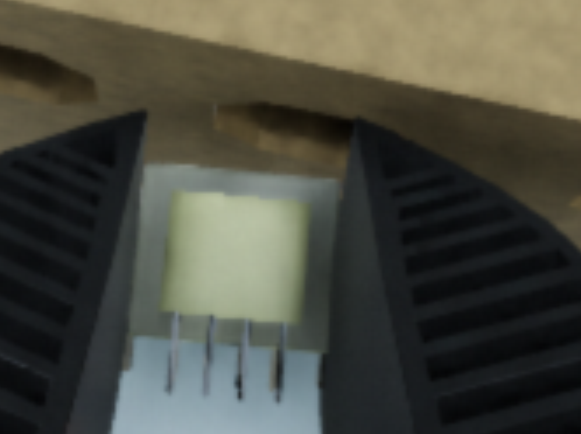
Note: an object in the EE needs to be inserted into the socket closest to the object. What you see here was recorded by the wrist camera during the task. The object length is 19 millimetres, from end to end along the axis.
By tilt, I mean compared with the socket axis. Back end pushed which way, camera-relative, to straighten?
Toward the camera.

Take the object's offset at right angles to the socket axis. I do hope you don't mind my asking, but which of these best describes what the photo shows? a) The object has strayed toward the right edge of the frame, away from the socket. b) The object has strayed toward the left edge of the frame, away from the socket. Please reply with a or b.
b

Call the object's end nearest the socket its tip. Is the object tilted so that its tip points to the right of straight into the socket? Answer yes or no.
no

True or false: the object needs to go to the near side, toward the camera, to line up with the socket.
False
